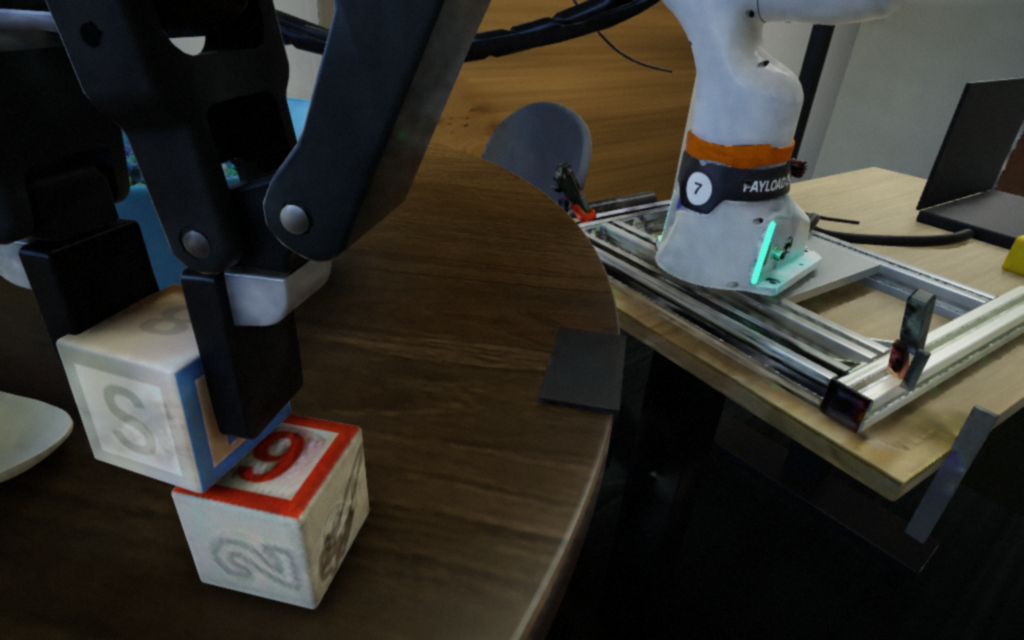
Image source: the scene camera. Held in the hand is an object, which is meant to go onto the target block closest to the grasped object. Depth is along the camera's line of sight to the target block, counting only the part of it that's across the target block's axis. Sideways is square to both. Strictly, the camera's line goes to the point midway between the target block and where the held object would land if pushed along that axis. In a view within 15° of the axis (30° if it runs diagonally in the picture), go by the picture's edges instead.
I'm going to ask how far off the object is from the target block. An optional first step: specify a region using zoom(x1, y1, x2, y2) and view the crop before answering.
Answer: zoom(0, 80, 560, 640)
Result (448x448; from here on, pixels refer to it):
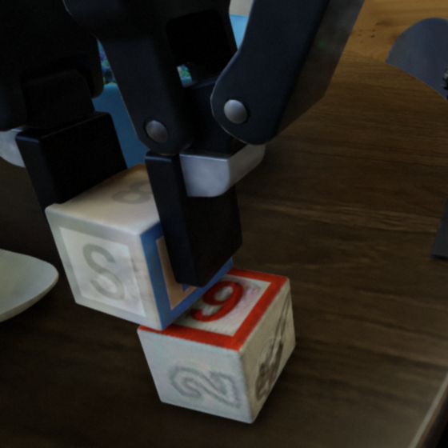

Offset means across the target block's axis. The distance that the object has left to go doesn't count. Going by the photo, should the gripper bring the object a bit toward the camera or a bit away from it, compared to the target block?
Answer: A bit toward the camera, 12.3 mm.

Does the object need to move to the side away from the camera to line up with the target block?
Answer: No

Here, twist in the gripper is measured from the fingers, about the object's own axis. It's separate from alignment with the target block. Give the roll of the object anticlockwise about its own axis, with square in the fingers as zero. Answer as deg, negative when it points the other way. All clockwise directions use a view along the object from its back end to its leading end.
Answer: -6

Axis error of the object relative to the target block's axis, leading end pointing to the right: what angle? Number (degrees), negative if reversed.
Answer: -1

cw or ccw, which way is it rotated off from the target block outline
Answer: cw

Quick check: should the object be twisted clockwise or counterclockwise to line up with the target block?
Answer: counterclockwise

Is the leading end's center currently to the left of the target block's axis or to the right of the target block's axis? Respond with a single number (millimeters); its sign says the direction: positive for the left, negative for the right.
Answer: +13.2

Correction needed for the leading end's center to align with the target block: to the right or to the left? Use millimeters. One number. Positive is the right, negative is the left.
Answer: +13.2
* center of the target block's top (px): (218, 300)
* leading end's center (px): (159, 284)
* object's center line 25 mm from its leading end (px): (140, 209)
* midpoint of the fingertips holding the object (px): (159, 254)
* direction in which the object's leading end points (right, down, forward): [-0.06, 0.88, 0.48]
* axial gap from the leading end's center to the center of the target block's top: 1.5 mm
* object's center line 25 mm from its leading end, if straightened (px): (137, 210)
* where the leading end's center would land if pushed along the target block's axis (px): (161, 288)
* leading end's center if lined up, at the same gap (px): (217, 296)
